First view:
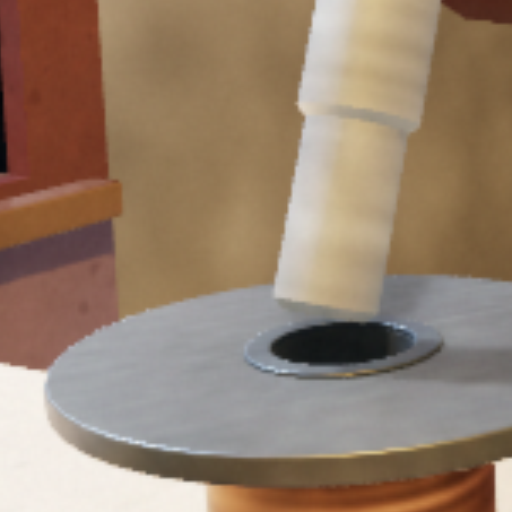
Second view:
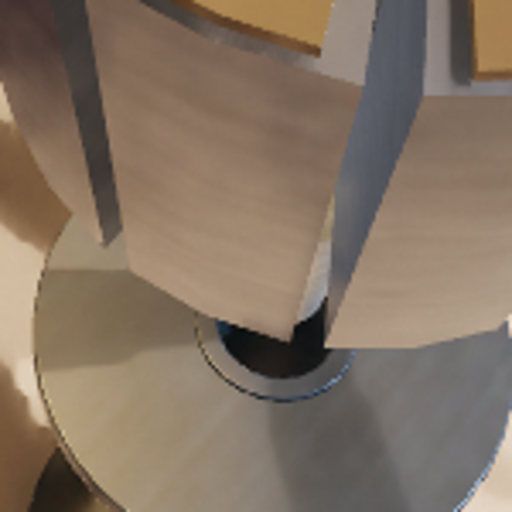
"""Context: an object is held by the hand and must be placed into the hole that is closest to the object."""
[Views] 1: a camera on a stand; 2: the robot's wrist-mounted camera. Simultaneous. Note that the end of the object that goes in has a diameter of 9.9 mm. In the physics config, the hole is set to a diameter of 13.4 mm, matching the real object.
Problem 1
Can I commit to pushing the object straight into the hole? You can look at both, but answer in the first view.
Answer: Not yet. Tilt the object's rear end 13° left and 14° towards the camera, pivoting on its bottom. Move the object 2 mm right and 3 mm away from the camera. Then slide it straight in.
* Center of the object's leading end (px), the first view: [323, 315]
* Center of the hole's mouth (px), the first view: [343, 342]
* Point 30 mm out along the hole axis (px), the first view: [327, 27]
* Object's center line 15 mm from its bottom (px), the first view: [351, 156]
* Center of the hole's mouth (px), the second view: [276, 321]
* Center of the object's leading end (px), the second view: [283, 282]
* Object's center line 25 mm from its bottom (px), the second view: [296, 220]
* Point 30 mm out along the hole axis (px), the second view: [318, 163]
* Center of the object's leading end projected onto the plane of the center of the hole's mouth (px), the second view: [278, 297]
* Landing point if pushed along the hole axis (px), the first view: [325, 351]
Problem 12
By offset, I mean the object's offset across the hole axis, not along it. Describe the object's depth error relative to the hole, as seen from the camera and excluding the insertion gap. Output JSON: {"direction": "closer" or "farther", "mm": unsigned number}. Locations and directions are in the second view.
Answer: {"direction": "farther", "mm": 3}
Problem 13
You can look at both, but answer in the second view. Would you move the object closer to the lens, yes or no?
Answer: Yes
